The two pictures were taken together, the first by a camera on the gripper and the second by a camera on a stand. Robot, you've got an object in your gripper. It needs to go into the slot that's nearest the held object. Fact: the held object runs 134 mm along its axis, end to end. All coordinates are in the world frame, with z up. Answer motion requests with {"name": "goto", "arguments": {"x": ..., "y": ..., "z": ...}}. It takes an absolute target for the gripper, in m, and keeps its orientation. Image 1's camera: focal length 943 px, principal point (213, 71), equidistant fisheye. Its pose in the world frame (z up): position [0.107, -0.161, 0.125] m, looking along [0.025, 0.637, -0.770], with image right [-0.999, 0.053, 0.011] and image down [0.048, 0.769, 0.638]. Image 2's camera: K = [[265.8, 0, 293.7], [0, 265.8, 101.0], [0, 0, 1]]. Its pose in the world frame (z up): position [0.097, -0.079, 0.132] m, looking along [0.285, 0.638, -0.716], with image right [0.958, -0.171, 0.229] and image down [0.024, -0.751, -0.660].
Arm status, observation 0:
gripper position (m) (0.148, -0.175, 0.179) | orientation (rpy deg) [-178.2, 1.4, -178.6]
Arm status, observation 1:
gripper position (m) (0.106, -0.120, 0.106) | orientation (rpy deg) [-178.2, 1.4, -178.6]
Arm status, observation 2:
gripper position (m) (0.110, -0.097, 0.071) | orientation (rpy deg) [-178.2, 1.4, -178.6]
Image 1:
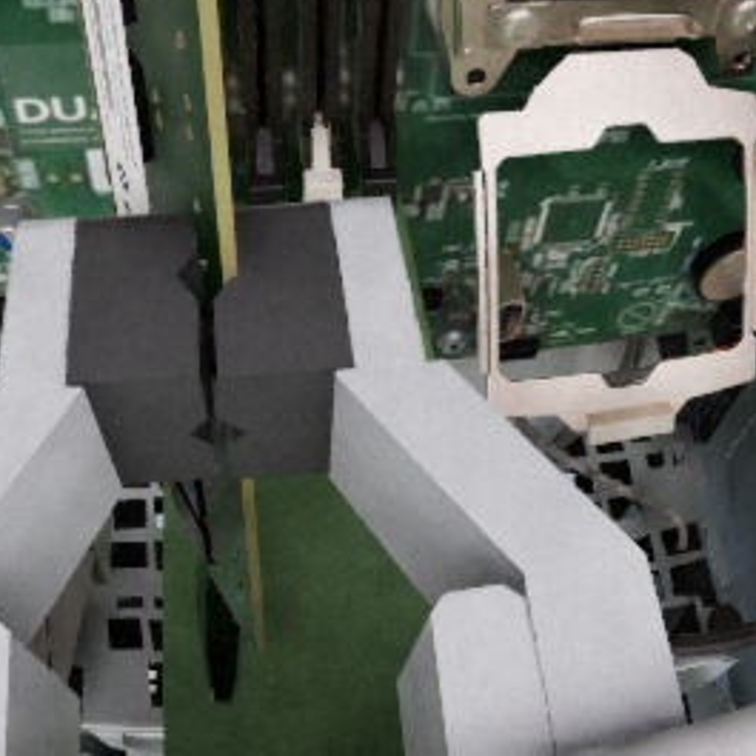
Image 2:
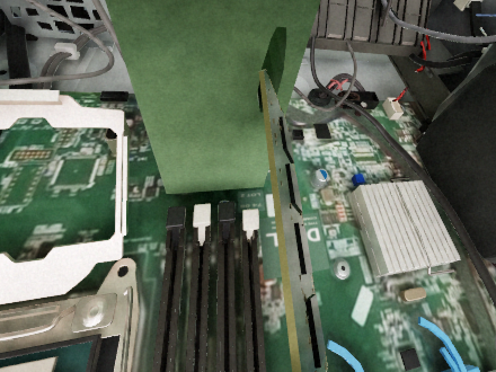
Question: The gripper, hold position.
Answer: {"name": "goto", "arguments": {"x": 0.110, "y": -0.097, "z": 0.071}}

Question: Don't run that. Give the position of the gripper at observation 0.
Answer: (0.148, -0.175, 0.179)

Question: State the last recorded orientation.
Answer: [-178.2, 1.4, -178.6]
